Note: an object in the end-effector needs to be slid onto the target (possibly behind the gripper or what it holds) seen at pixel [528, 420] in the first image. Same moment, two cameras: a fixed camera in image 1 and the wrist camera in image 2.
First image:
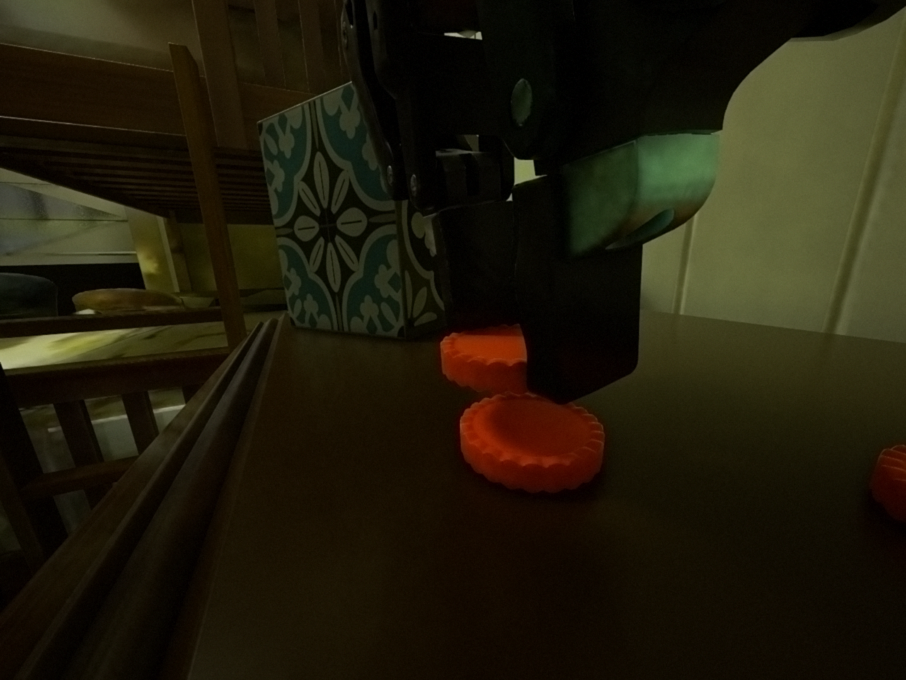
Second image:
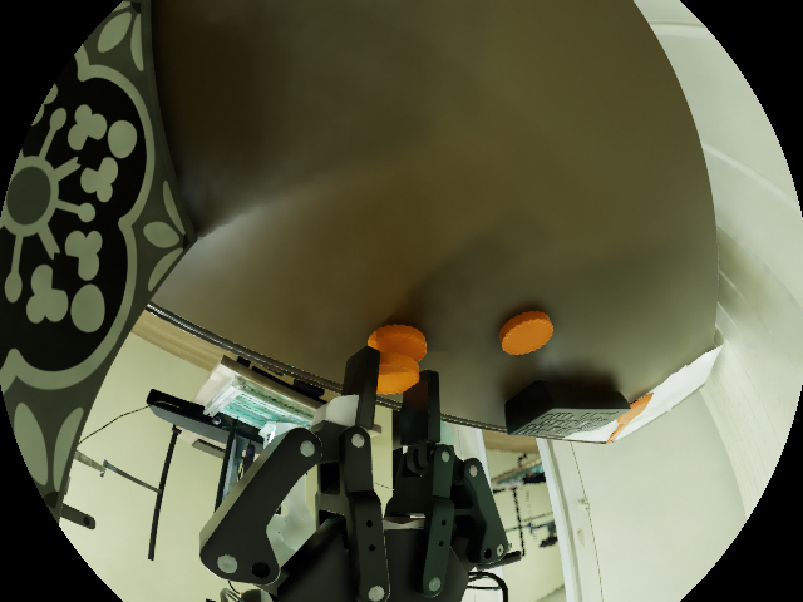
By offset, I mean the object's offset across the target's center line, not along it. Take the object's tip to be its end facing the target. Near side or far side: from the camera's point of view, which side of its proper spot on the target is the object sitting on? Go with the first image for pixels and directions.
Far side
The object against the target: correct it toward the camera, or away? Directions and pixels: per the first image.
toward the camera
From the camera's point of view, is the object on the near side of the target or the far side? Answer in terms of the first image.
The far side.
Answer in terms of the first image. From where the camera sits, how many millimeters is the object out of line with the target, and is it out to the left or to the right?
4.6 mm, to the left
